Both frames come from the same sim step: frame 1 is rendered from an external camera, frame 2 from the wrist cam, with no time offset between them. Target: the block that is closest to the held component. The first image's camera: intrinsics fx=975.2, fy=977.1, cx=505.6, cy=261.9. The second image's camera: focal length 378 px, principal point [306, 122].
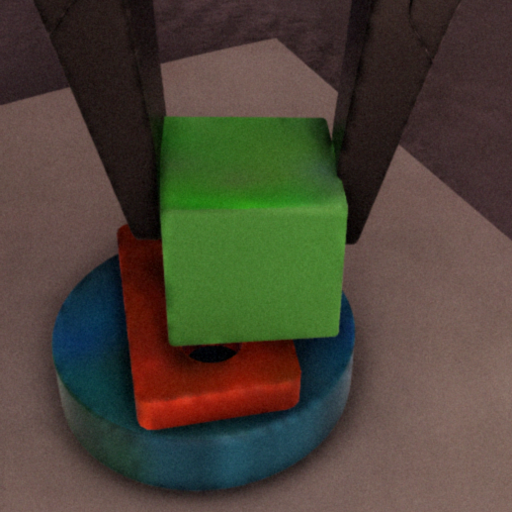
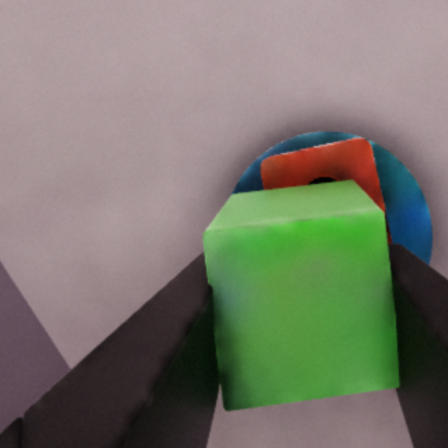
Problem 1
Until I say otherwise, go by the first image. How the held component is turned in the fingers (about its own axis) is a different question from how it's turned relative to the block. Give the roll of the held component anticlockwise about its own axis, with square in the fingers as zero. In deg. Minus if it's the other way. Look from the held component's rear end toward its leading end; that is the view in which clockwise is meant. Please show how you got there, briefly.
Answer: Across its leading end, its midline runs from [168, 294] to [328, 287]
Square in the fingers, that would run from [168, 290] to [329, 291]
So it's rolled about 5° anticlockwise
Answer: 5
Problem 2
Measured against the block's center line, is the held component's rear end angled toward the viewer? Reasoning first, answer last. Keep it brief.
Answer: Leading end at [250, 290]
20 mm back along its center line: [251, 195]
If it were straight, that would be at [250, 201]
The difference has a component of 5.6 px away from the viewer
At about 3.89 px/mm, that's 5.6 / 3.89 = 1.4 mm
Its rear end leans asin(1.4 / 20) = 4° that way, so its leading end points toward the viewer
Answer: No
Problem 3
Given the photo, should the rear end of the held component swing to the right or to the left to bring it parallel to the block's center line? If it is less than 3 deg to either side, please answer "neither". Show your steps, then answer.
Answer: Leading end at [250, 290]
20 mm back along its center line: [251, 195]
If it were straight, that would be at [250, 201]
The difference has a component of 1.2 px to the right
At about 6.4 px/mm, that's 1.2 / 6.4 = 0.2 mm
Its rear end leans asin(0.2 / 20) = 1° that way, so its leading end points to the left
Answer: neither
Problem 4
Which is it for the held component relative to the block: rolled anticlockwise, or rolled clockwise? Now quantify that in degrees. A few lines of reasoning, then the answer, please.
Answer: Across its leading end, its midline runs from [168, 294] to [328, 287]
Matched to the block, that would run from [168, 299] to [327, 282]
So it's rolled about 5° clockwise
Answer: Clockwise, 5 deg
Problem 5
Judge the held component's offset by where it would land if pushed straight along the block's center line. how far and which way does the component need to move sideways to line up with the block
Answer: 7.7 mm left
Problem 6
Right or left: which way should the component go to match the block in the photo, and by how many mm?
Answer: Left, 7.7 mm
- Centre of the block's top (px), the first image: [204, 296]
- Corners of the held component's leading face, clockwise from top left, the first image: [167, 246], [319, 241], [339, 338], [168, 349]
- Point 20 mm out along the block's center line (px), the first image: [200, 206]
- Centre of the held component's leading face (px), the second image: [299, 247]
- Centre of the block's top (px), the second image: [334, 243]
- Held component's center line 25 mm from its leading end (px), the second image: [303, 305]
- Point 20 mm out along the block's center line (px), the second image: [348, 275]
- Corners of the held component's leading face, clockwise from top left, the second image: [230, 193], [354, 178], [367, 300], [245, 316]
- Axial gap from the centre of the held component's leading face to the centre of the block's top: 1.3 mm
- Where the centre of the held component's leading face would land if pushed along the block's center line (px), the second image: [299, 245]
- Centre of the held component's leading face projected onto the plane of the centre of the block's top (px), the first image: [250, 296]
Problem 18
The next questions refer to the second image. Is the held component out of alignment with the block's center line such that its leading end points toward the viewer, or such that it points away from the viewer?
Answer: Toward
